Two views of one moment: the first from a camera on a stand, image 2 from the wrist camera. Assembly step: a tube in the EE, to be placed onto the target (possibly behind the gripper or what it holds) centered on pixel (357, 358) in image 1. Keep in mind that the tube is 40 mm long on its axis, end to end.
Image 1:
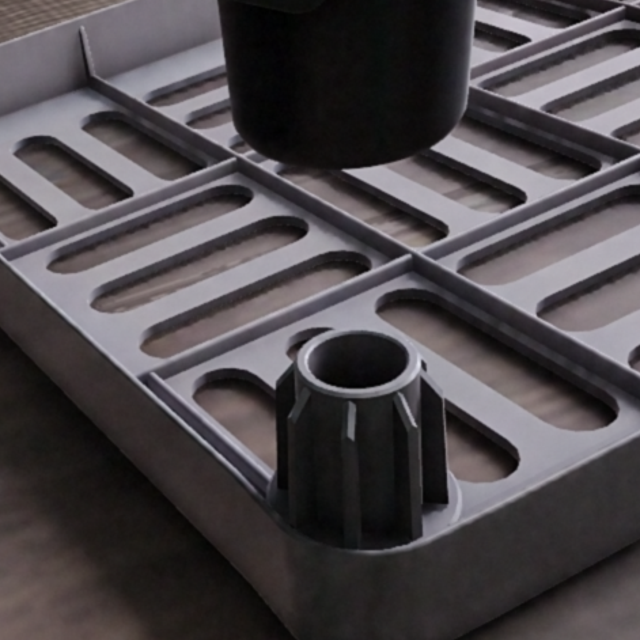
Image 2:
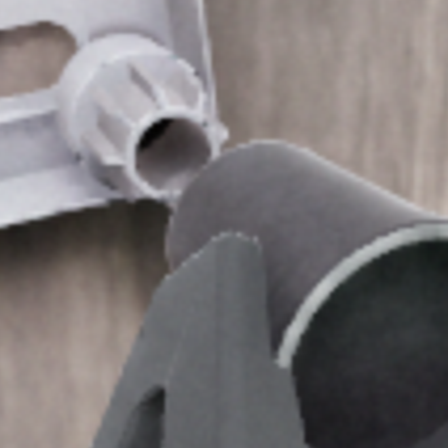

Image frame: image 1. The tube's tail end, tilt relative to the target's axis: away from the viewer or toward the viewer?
Toward
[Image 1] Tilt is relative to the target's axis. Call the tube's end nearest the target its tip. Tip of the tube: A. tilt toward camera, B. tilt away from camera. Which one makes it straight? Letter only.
A
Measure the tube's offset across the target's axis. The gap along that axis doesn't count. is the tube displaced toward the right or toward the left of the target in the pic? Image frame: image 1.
toward the left
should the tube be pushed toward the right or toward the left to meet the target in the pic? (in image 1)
toward the right
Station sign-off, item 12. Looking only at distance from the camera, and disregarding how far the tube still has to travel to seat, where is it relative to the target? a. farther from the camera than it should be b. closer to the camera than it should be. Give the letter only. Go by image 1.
b
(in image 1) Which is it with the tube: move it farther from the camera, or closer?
Move it farther from the camera, 2.7 mm.
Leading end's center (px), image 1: x=346, y=118
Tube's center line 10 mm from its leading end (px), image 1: x=345, y=24
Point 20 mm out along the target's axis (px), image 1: x=354, y=207
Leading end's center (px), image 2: x=255, y=231
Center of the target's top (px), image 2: x=174, y=155
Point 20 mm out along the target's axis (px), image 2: x=211, y=191
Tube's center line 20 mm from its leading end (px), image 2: x=324, y=292
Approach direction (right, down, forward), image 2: [-0.36, -0.29, 0.89]
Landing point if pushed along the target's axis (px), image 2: x=188, y=166
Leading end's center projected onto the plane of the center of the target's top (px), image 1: x=351, y=372
